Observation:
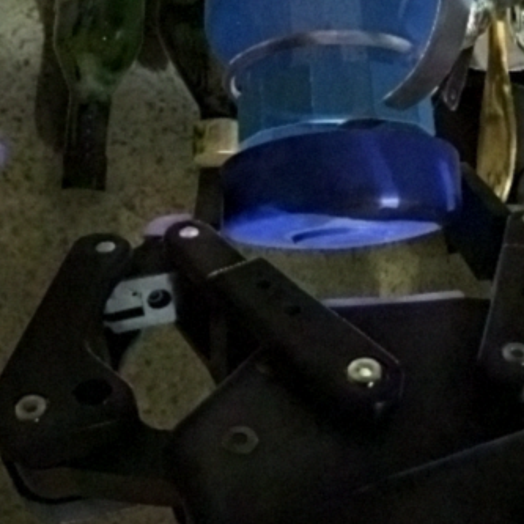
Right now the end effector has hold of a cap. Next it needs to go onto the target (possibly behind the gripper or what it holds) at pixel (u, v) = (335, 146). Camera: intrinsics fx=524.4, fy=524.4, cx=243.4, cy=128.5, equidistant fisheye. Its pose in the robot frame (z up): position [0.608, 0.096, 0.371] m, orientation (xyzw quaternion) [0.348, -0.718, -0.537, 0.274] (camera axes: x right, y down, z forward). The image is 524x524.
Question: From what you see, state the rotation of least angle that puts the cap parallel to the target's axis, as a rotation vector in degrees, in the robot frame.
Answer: [-2, -4, 0]

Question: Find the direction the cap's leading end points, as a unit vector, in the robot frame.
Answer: [-0.07, 0.04, -1.00]

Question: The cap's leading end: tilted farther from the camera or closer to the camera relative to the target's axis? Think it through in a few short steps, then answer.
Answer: If it were straight, the cap would be seen about 79° from end-on
It's seen about 74° from end-on
Its back end leans 79 - 74 = 5° closer to the camera, so its leading end points farther from the camera
Final answer: farther

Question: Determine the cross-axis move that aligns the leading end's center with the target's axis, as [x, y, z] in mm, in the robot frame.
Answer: [-13.0, 7.5, 0.0]

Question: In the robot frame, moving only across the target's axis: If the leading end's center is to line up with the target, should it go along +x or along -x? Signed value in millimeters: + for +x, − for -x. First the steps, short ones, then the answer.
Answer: Move right ≈ -0.9 mm, along [-0.45, -0.89, 0.00]
Move farther from the camera ≈ 15.0 mm, along [-0.89, 0.45, 0.00]
x: -0.9 × -0.45 + 15.0 × -0.89 = -12.9 mm
Final answer: -12.9

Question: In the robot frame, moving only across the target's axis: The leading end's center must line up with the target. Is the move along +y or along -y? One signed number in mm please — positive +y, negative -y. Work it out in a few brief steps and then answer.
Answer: Move right ≈ -0.9 mm, along [-0.45, -0.89, 0.00]
Move farther from the camera ≈ 15.0 mm, along [-0.89, 0.45, 0.00]
y: -0.9 × -0.89 + 15.0 × 0.45 = 7.6 mm
Final answer: 7.6

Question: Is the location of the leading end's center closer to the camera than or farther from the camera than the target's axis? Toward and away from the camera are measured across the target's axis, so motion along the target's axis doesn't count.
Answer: closer
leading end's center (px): (340, 167)
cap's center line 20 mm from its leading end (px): (343, 231)
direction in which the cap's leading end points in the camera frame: [0.00, -0.94, 0.35]
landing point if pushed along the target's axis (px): (338, 134)
